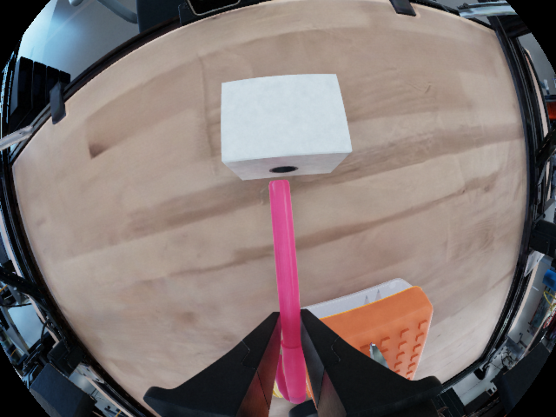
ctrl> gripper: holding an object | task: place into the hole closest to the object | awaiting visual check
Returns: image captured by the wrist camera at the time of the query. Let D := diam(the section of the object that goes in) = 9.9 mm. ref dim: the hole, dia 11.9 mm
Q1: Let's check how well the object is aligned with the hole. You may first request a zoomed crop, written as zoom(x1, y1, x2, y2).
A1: zoom(210, 140, 330, 260)
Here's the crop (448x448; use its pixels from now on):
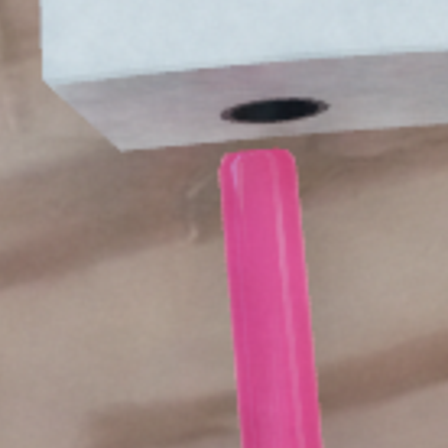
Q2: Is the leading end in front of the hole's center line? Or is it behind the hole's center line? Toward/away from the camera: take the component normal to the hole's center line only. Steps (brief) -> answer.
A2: Leading end at [256, 153], hole at [274, 111]
Gap along the axis ≈ 6.5 mm
Pushed straight in, it lands at [251, 102]
Its miss has a component of 11.0 px toward the viewer
Scale that way ≈ 1.78 px/mm
Offset = 11.0 / 1.78 = 6.2 mm
=> In front
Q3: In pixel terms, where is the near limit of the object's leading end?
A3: [255, 149]
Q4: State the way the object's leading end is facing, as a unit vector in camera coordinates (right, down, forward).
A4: [-0.09, -1.00, -0.02]
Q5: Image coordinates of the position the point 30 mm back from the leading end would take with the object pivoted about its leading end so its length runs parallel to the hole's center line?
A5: [276, 396]
